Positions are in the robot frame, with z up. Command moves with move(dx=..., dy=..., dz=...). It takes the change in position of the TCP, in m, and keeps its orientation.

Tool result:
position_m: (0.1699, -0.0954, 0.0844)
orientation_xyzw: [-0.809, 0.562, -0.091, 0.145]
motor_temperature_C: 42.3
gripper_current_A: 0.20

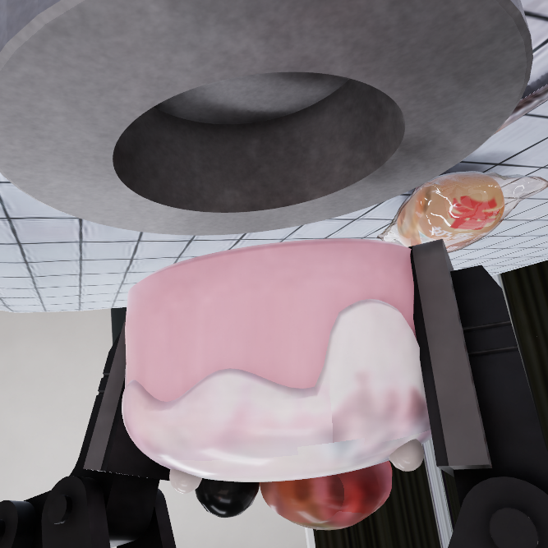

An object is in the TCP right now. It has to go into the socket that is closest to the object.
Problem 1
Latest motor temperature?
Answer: 42.3 C
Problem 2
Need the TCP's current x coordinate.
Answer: 0.1699
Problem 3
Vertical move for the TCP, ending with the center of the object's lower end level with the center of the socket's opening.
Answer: move(dx=0.0000, dy=0.0000, dz=-0.0293)
